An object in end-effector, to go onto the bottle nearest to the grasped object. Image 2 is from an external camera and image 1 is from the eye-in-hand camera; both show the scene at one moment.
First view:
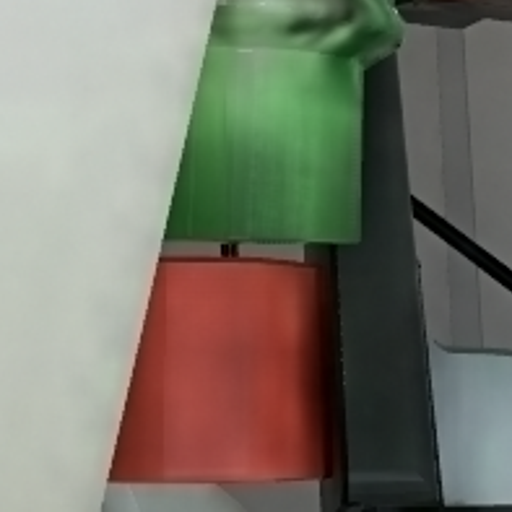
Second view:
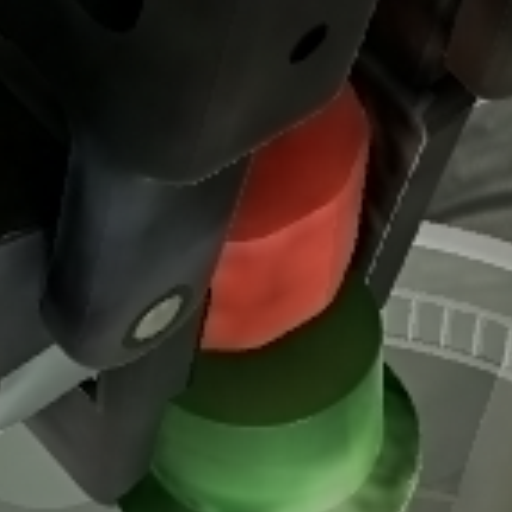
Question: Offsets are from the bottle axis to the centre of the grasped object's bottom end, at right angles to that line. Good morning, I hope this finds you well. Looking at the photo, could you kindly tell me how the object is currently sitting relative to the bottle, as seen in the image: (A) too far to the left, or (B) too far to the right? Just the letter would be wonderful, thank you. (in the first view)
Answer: A
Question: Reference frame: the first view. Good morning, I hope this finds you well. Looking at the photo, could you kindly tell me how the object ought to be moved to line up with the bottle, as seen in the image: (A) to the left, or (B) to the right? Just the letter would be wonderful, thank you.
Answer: B
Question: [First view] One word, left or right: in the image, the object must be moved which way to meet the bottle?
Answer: right
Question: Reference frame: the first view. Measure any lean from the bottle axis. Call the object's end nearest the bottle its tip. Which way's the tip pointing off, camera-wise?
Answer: Away from the camera.
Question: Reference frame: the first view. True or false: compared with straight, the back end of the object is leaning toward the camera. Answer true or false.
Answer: true
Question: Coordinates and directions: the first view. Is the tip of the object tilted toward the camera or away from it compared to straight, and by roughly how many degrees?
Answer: Away from the camera, 6°
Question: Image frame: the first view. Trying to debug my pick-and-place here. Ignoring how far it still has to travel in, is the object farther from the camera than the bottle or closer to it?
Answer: Farther
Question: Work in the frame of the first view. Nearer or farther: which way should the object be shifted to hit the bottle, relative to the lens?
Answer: Nearer
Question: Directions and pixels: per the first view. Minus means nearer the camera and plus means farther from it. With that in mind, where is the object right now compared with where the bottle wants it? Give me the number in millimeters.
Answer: +8.5 mm
